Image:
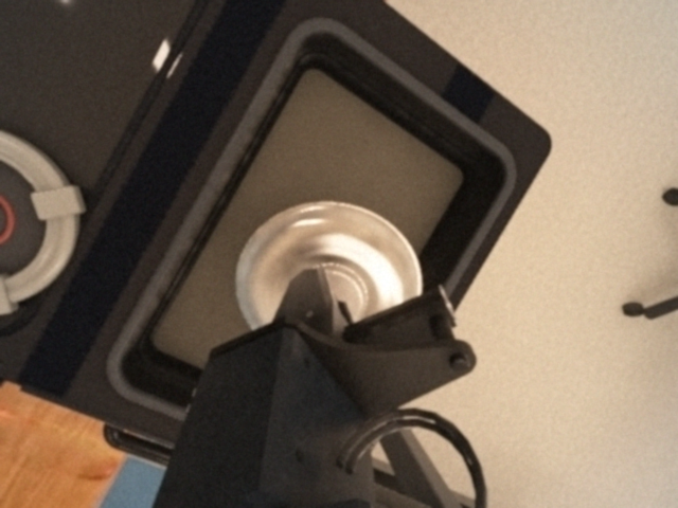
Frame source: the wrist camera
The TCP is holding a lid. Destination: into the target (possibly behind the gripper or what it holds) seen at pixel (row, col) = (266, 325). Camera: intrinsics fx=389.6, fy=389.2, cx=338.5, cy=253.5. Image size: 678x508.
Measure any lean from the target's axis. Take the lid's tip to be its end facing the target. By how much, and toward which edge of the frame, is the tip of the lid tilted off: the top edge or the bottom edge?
14° toward the top edge
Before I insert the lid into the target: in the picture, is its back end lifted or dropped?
Dropped
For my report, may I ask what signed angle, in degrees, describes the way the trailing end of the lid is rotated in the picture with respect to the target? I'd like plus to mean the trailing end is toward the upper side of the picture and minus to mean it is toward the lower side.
-14°
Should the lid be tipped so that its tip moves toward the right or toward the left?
Its tip should move toward the left.
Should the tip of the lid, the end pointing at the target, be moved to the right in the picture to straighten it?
No
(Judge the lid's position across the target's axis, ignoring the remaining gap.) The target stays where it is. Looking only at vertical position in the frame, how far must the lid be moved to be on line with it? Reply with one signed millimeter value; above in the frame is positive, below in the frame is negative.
+9.5 mm
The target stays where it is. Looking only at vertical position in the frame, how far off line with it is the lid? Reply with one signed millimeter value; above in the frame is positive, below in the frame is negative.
-9.5 mm
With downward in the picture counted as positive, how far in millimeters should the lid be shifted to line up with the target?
-9.5 mm
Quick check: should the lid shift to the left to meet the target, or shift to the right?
It should shift to the right.
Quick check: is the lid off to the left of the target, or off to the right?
It's off to the left.
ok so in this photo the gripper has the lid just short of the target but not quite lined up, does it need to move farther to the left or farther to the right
farther to the right
